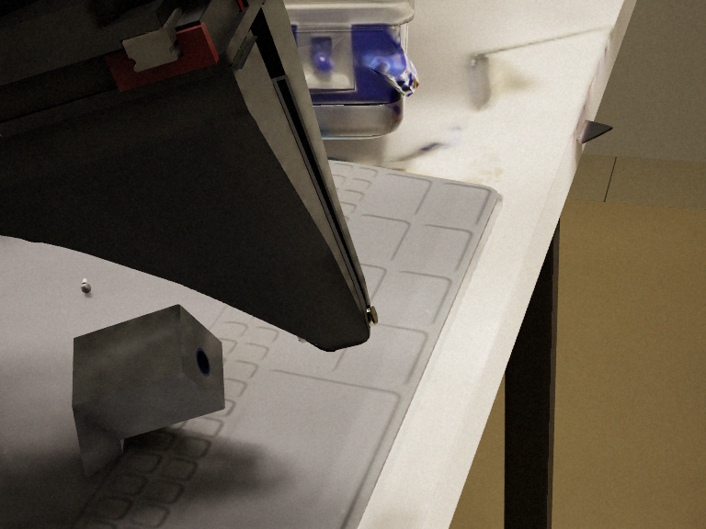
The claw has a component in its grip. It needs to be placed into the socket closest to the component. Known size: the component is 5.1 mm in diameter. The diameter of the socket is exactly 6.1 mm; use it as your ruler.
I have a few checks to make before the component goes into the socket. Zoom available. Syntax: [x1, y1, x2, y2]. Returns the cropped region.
[90, 190, 380, 480]
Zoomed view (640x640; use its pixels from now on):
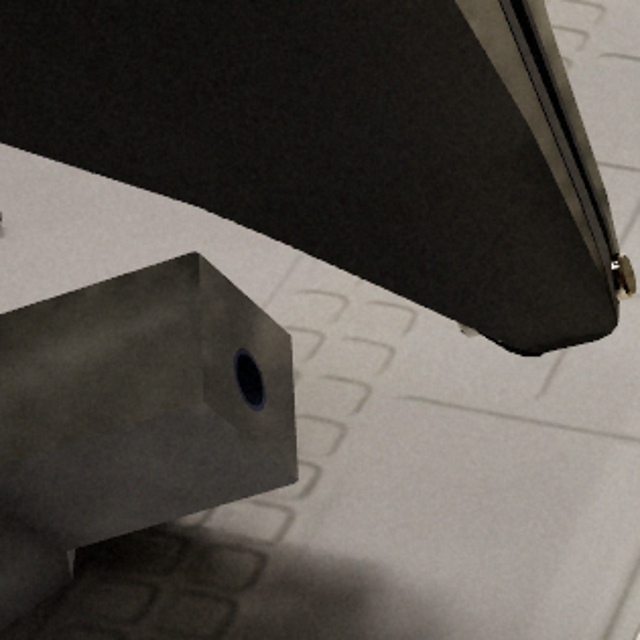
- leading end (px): (461, 316)
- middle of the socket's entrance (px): (249, 379)
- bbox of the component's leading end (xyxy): [452, 293, 470, 338]
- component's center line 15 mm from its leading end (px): (590, 284)
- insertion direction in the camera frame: [-0.91, 0.29, 0.28]
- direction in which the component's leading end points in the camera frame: [-0.94, 0.24, 0.26]
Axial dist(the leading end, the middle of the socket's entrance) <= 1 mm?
no
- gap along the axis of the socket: 26.2 mm
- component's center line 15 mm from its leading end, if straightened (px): (586, 277)
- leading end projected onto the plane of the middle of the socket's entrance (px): (249, 381)
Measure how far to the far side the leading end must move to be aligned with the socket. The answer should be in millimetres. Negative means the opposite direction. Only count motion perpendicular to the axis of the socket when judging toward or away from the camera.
+0.3
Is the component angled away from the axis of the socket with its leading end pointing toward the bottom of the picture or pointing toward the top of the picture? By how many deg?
up, 3.1°
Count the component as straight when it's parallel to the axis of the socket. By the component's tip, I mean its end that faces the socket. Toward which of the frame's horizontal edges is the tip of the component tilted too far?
Toward the top edge
